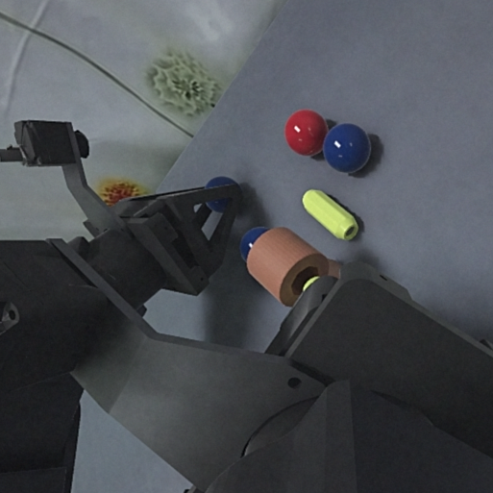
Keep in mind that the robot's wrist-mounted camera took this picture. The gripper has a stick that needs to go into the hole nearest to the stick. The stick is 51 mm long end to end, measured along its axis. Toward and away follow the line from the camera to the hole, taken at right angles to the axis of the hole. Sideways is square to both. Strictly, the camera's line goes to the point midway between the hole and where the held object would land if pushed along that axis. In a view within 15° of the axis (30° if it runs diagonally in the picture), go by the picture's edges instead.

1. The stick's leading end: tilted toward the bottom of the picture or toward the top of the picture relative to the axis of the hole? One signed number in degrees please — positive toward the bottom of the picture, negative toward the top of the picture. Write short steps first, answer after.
Leading end at (313, 285)
10 mm back along its center line: (322, 296)
If it were straight, that would be at (324, 295)
The difference has a component of 2.0 px toward the bottom of the picture
At about 1.78 px/mm, that's 2.0 / 1.78 = 1.1 mm
Its rear end leans asin(1.1 / 10) = 6° that way, so its leading end points toward the top of the picture
Final answer: -6
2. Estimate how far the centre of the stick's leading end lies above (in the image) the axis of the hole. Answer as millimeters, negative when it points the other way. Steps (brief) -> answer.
Leading end at (313, 285), hole at (305, 281)
Gap along the axis ≈ 5.1 mm
Pushed straight in, it lands at (307, 281)
Its miss has a component of 1.3 px toward the top of the picture
Scale that way ≈ 1.72 px/mm
Offset = 1.3 / 1.72 = 0.8 mm
Final answer: 0.8
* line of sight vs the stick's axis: 55°
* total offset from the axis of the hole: 1.7 mm
